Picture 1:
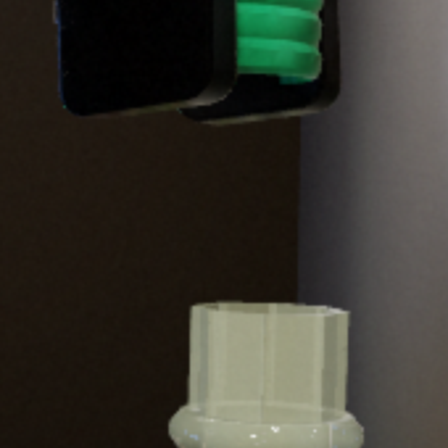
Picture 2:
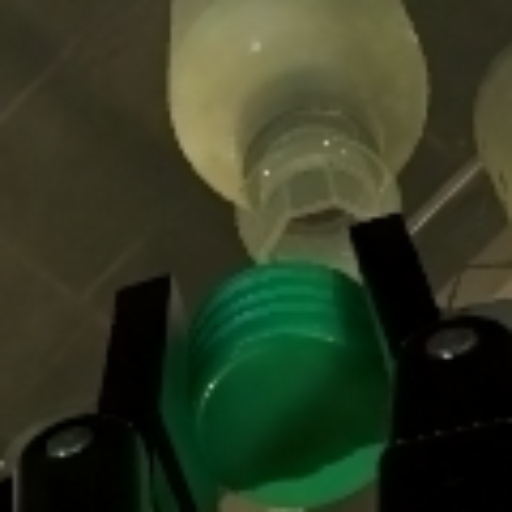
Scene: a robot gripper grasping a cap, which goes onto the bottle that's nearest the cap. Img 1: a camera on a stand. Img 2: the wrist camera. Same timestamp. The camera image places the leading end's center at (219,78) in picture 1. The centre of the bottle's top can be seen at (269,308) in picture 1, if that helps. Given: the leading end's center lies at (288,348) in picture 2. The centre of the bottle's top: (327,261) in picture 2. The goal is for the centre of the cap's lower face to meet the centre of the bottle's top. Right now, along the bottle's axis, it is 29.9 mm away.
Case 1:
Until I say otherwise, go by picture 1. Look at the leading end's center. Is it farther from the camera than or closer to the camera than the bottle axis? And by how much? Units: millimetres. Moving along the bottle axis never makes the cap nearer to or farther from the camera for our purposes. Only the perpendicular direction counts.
closer, 3.1 mm
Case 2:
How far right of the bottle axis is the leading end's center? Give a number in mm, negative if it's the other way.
-7.4
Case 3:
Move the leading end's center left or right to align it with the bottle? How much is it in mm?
right, 7.4 mm
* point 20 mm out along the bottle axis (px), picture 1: (274,156)
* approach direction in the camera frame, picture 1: [-0.02, 1.00, 0.05]
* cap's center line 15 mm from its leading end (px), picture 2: (295,414)
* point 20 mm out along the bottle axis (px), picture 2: (339,330)
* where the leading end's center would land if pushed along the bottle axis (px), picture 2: (277,241)
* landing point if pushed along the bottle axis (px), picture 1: (212,308)
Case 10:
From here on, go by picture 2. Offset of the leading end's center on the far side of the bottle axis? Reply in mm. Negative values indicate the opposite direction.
-4.3
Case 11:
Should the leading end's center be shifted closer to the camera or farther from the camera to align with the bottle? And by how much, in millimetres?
farther, 4.3 mm
